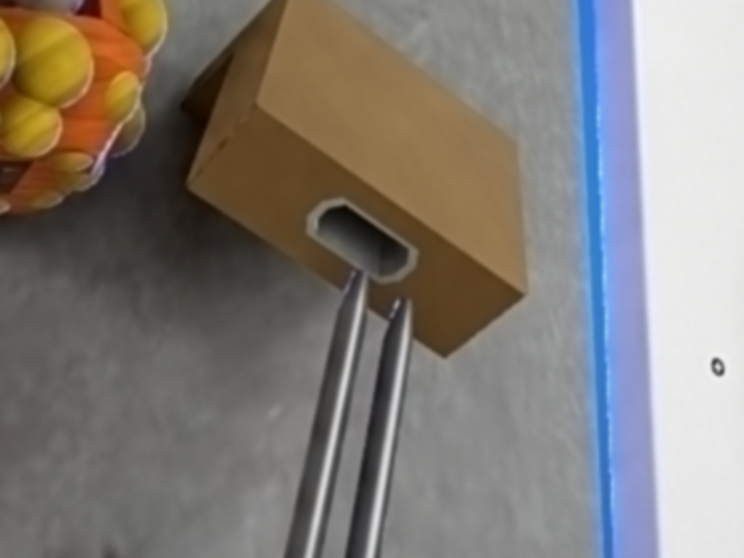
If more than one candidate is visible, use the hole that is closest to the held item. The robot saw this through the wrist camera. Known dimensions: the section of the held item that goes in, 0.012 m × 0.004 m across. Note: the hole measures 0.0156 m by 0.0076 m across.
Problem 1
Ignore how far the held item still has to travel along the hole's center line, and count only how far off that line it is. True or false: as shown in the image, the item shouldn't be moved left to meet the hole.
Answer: False
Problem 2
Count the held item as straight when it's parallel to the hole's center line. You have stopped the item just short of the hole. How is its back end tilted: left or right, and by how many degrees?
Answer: Left, 4°
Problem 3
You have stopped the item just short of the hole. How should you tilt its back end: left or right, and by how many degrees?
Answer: Right, 4°
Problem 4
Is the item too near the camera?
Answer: Yes
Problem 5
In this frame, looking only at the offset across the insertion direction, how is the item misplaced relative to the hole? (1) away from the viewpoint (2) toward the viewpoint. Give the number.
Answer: 2
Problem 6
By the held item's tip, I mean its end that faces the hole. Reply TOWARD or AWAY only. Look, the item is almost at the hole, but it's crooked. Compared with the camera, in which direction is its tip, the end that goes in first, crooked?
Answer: TOWARD
